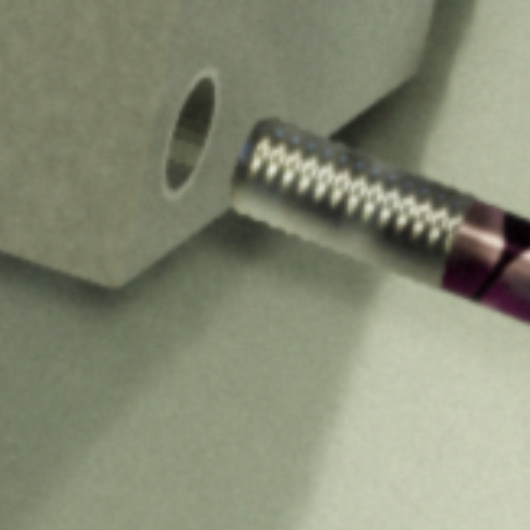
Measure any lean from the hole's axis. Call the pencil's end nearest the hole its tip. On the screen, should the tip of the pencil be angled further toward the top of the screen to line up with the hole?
No
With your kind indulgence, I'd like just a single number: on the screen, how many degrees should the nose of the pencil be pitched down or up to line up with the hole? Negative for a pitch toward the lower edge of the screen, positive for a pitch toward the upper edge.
-4°
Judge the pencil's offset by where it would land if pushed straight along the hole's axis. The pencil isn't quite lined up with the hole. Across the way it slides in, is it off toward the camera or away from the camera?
toward
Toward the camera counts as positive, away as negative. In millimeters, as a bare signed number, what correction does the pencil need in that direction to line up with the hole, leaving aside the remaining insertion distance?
-5.0
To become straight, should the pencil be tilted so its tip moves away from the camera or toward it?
It should be tilted so its tip moves away from the camera.
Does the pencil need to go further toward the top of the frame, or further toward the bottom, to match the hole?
Further toward the top
